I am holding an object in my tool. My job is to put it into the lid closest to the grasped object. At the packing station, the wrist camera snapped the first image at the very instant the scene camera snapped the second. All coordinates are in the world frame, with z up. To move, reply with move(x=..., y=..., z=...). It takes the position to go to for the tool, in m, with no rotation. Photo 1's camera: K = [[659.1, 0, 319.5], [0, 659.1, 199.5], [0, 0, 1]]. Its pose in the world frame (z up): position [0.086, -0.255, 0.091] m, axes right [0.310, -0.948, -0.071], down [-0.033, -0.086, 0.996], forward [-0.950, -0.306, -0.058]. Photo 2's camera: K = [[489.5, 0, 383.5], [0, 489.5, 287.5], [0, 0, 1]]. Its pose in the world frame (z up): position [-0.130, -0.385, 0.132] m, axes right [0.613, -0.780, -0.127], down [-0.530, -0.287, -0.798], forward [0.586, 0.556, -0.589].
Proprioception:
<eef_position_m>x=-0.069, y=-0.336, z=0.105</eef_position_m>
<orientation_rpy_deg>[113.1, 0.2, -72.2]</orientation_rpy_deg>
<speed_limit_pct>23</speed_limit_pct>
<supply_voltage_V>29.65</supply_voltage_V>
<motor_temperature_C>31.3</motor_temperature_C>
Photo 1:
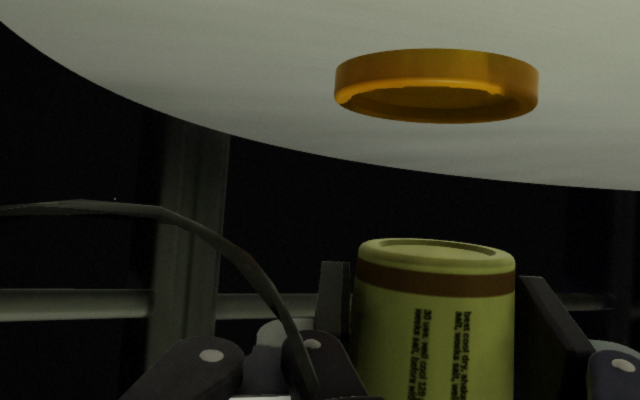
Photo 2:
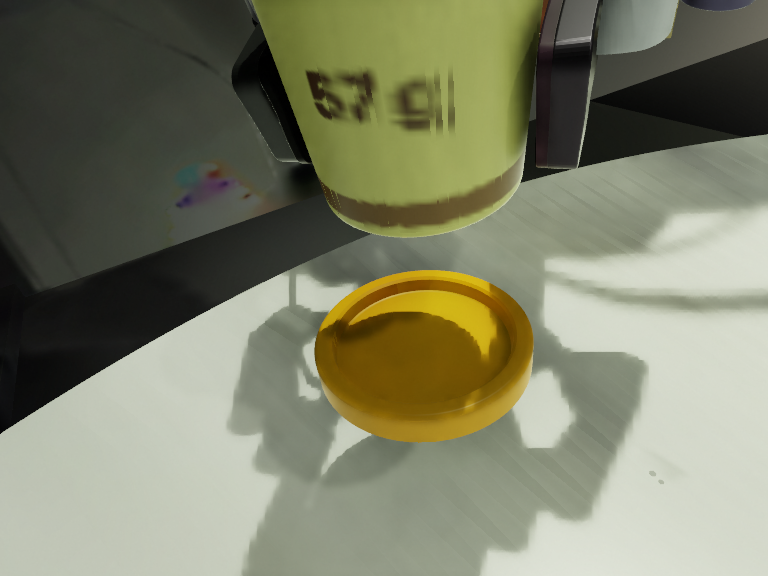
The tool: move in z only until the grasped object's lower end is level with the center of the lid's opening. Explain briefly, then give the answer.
Now at x=-0.069, y=-0.336, z=0.105
Move by x=0.000, y=0.000, z=-0.036
x: -0.069 + 0.000 = -0.069
y: -0.336 + 0.000 = -0.336
z: 0.105 - 0.036 = 0.069
Answer: move(x=-0.069, y=-0.336, z=0.069)
